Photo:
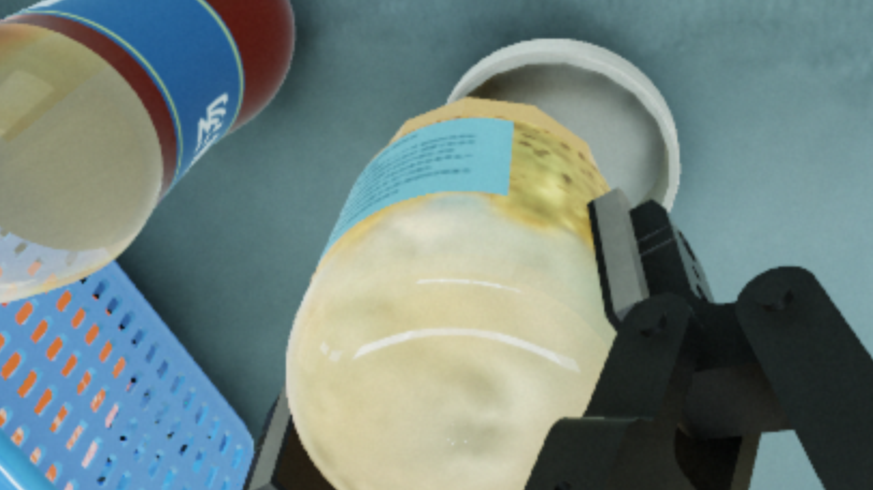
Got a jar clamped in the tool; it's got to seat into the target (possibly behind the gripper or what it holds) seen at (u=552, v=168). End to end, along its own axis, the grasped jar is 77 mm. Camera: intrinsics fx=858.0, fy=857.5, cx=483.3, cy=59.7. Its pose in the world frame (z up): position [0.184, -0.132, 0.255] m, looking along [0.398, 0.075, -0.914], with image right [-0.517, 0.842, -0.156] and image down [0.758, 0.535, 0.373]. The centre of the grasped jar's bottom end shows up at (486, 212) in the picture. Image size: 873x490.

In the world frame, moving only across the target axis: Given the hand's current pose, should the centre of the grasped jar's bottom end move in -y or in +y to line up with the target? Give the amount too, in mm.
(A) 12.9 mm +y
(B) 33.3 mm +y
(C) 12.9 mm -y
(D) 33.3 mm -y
A
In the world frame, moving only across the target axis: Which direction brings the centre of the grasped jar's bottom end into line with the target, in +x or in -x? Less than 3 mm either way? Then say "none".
-x
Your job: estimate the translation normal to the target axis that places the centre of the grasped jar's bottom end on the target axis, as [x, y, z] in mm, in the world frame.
[-6.9, 12.9, 0.0]
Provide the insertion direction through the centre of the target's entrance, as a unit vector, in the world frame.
[0.00, 0.00, -1.00]
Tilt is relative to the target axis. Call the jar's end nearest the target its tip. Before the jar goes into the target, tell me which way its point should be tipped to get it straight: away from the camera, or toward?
Toward
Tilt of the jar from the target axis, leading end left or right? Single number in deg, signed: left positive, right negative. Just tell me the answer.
+4.6
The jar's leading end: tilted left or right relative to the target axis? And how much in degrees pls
4.6° left
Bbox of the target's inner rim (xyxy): [441, 62, 669, 264]
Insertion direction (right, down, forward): [0.16, -0.37, 0.91]
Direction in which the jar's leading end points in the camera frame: [0.06, -0.32, 0.95]
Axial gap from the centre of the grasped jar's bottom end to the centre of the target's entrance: 26.8 mm
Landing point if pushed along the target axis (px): (501, 161)
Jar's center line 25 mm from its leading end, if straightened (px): (469, 270)
